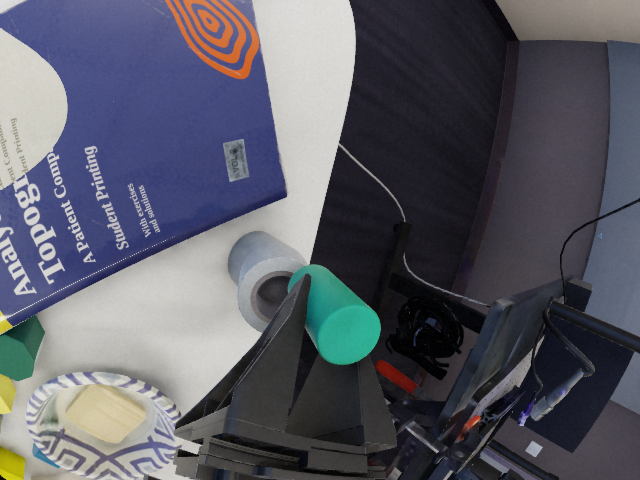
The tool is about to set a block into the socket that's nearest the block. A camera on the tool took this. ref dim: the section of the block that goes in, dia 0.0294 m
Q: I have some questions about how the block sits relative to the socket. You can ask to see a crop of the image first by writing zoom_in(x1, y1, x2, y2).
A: zoom_in(210, 170, 390, 350)
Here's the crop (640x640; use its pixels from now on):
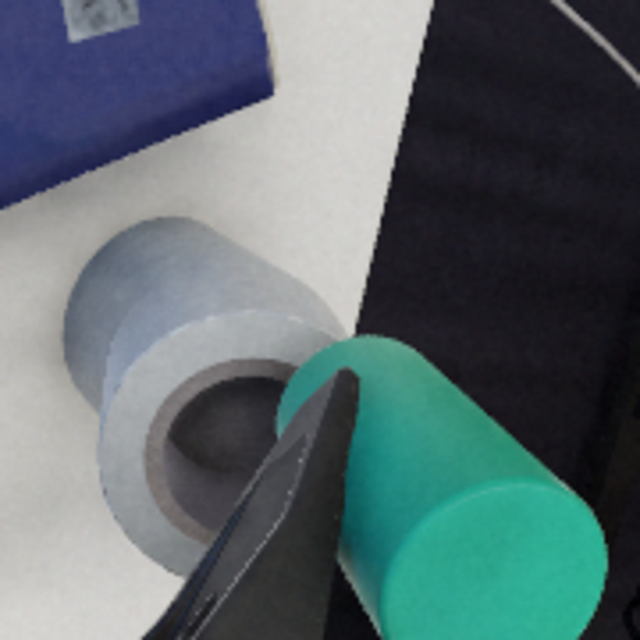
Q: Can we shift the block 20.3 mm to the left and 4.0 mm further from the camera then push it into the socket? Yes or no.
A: No. Tilt the block's tail end 4.4° to the left, pivoting on its leading end. Then make that move, and guide it straight in.
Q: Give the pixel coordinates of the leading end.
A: (360, 417)
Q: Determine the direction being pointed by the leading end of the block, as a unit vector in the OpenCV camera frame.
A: [-0.30, -0.19, 0.94]
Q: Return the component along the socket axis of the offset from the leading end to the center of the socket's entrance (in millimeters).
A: 10.9
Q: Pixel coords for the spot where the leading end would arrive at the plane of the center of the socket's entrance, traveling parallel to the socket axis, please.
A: (348, 396)
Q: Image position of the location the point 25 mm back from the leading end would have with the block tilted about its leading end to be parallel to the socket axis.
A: (394, 476)
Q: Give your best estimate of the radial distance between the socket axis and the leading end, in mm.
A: 20.7
